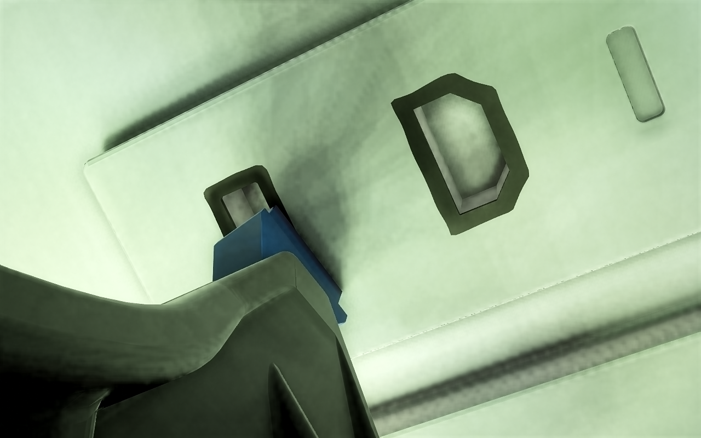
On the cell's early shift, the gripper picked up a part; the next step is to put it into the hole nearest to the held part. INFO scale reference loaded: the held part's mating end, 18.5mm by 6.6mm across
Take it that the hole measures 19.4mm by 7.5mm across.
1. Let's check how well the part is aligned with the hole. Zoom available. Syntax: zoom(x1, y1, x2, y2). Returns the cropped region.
zoom(160, 110, 440, 390)
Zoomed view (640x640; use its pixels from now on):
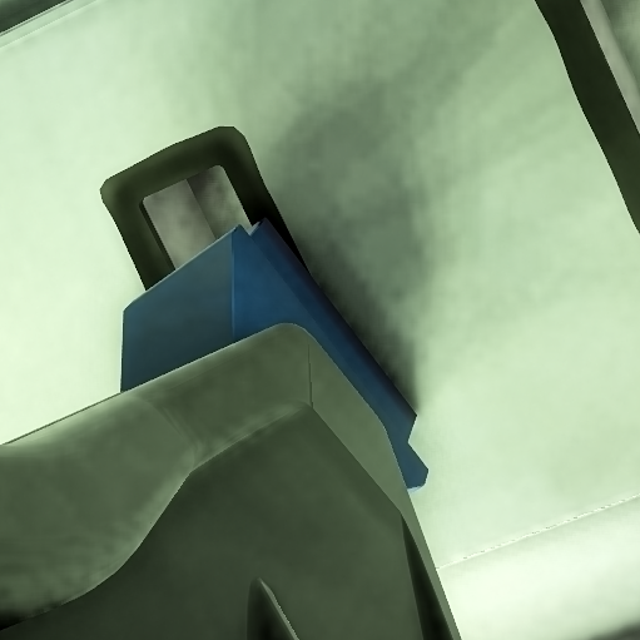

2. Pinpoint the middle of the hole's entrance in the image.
[236, 299]

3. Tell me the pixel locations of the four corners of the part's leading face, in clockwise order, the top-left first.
[196, 266], [265, 216], [417, 416], [347, 462]

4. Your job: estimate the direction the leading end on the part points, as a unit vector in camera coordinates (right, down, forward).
[0.11, -0.27, 0.96]

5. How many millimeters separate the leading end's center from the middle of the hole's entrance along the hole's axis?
0.9 mm

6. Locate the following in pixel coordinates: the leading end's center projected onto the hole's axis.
[232, 303]

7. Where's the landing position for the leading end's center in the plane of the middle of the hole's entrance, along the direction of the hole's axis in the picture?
[310, 337]

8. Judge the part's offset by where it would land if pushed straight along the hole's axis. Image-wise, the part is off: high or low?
Low

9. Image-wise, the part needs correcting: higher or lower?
Higher

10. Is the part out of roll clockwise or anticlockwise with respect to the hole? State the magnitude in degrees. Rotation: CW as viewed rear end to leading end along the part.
Anticlockwise, 11 degrees

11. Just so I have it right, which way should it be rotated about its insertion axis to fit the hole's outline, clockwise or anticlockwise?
Clockwise

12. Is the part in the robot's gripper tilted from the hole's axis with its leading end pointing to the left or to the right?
Left

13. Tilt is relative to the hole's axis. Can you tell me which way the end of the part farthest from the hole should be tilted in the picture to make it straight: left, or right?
Left
